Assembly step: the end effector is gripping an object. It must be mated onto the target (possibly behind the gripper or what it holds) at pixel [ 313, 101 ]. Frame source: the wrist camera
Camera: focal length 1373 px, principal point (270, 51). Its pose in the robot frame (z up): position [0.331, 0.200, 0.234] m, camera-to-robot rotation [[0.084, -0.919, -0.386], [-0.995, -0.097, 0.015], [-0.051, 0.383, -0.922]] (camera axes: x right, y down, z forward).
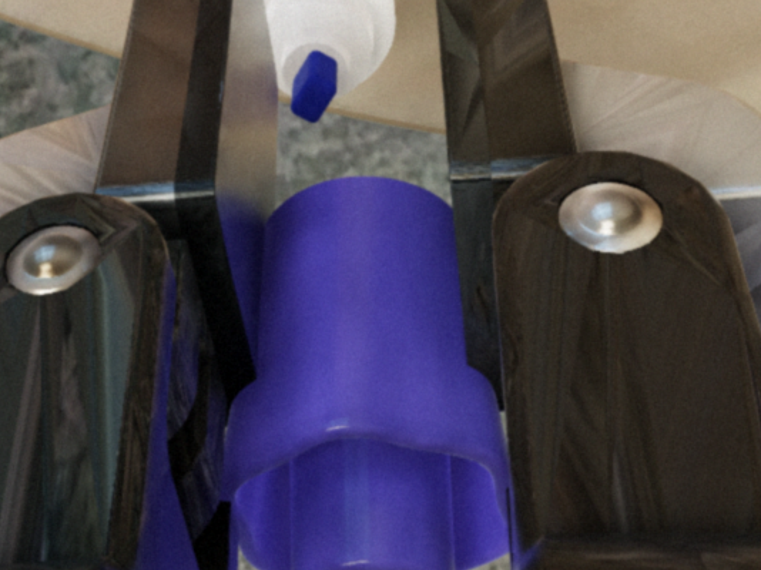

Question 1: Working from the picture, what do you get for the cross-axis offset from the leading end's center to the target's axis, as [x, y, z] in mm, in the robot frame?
[-3.3, 4.2, 0.0]
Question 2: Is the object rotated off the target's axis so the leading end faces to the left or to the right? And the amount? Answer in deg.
1° left
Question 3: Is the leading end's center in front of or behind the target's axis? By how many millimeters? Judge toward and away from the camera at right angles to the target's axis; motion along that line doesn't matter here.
3 mm in front
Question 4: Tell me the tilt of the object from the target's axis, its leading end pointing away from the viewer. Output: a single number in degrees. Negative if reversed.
-18
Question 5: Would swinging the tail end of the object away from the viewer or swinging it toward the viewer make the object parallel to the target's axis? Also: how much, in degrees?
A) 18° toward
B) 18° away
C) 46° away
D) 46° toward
A
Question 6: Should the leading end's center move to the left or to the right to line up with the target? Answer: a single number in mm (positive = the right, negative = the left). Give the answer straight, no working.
-4
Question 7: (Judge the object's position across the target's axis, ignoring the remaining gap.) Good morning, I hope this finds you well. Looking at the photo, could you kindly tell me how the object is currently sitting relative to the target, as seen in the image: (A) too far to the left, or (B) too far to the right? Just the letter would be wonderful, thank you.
B
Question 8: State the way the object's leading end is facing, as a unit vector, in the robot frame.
[0.30, 0.04, -0.95]
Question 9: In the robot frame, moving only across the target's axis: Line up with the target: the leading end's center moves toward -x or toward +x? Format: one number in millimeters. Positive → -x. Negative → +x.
3
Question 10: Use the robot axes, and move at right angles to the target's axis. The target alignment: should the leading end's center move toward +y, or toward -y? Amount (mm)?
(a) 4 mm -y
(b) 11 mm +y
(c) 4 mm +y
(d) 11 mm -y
c
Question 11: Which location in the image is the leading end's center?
(363, 247)
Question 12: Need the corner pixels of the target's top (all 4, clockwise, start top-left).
(312, 75), (340, 92), (314, 128), (286, 110)
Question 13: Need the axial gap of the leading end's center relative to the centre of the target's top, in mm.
32
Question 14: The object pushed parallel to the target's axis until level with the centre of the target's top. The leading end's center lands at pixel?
(359, 75)
